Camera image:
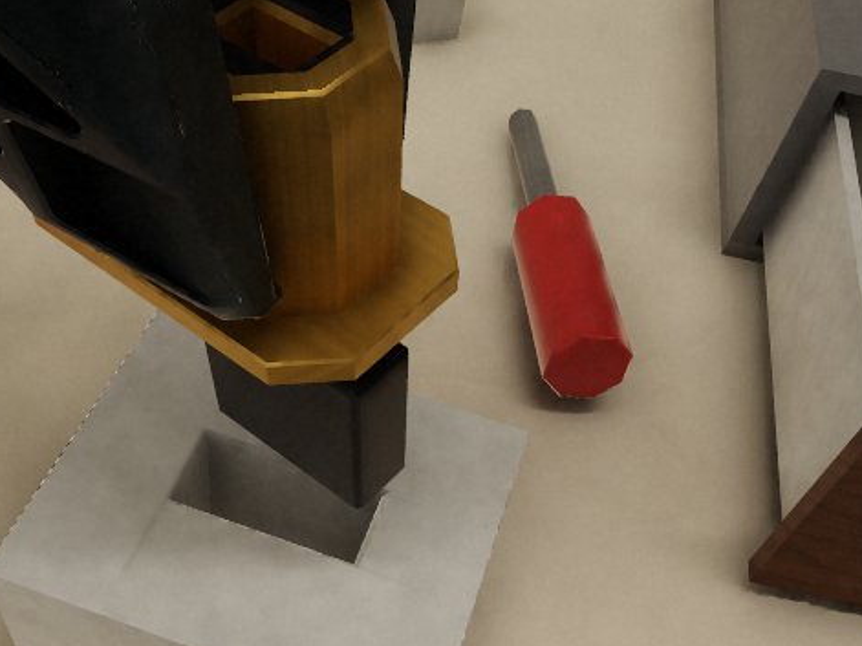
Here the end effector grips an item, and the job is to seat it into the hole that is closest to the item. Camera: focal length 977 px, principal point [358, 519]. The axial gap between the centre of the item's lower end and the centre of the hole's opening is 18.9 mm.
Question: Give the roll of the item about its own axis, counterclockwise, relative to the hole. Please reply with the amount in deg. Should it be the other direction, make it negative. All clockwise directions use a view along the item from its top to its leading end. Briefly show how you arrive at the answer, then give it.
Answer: Across its leading end, its midline runs from [284, 461] to [335, 416]
Matched to the hole, that would run from [297, 467] to [323, 410]
So it's rolled about 22° clockwise
Answer: -22
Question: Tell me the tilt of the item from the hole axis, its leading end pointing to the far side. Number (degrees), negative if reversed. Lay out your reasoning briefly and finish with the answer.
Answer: If it were straight, the item would be seen about 38° from end-on
It's seen about 38° from end-on
Its top leans 38 - 38 = 0°
Answer: 0
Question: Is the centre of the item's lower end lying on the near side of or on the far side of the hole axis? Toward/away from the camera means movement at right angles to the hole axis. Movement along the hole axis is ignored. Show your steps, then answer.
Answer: Leading end at [310, 438], hole at [278, 495]
Gap along the axis ≈ 18.9 mm
Pushed straight in, it lands at [302, 516]
Its miss has a component of 19.6 px to the near side
Scale that way ≈ 5.51 px/mm
Offset = 19.6 / 5.51 = 3.6 mm
Answer: Near side
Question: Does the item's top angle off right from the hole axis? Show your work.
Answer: Leading end at [310, 438]
50 mm back along its center line: [276, 99]
If it were straight, that would be at [344, 98]
The difference has a component of 67.8 px left
At about 11.1 px/mm, that's 67.8 / 11.1 = 6.1 mm
Its top leans asin(6.1 / 50) = 7° that way, so its leading end points right
Answer: No
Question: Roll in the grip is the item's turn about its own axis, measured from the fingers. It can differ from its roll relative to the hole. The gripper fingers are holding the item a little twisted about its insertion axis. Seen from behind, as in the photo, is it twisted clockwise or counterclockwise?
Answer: Clockwise
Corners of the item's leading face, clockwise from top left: [215, 411], [266, 369], [409, 466], [358, 515]
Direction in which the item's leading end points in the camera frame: [0.02, 0.54, 0.84]
